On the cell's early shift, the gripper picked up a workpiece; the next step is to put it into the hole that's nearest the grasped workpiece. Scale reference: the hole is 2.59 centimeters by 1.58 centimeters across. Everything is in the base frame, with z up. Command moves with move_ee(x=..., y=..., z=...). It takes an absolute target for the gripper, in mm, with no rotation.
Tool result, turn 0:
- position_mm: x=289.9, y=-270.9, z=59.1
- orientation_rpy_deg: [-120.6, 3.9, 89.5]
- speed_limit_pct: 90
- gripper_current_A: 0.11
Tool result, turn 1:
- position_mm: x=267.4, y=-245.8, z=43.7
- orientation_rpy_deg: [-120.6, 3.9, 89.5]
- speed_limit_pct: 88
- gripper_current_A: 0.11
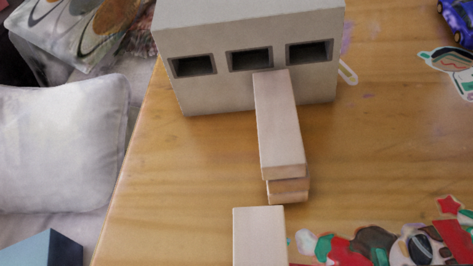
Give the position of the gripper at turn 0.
x=289.9, y=-270.9, z=59.1
